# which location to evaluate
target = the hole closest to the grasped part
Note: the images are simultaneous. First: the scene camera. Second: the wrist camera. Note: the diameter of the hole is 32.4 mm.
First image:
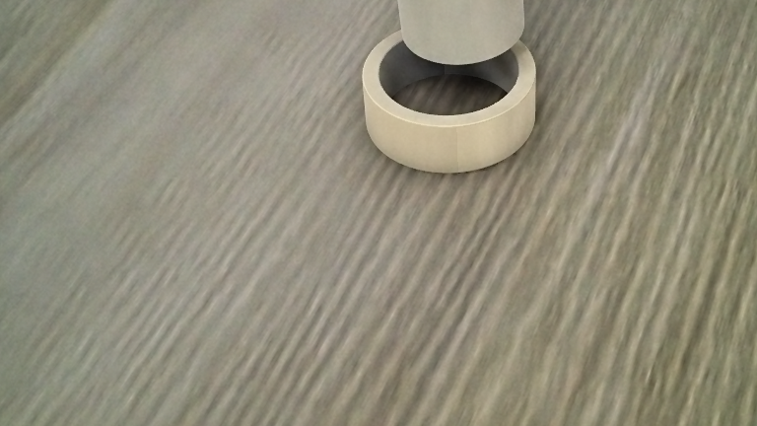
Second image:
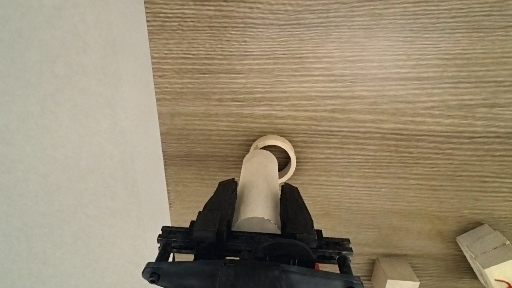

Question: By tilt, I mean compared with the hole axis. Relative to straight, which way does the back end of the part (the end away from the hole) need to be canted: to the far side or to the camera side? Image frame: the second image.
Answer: Camera side
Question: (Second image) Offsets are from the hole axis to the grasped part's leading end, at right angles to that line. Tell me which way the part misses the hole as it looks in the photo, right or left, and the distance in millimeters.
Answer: Left, 10 millimeters
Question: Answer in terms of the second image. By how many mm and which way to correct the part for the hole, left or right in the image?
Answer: 10 mm right
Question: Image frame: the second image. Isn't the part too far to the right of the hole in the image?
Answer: No
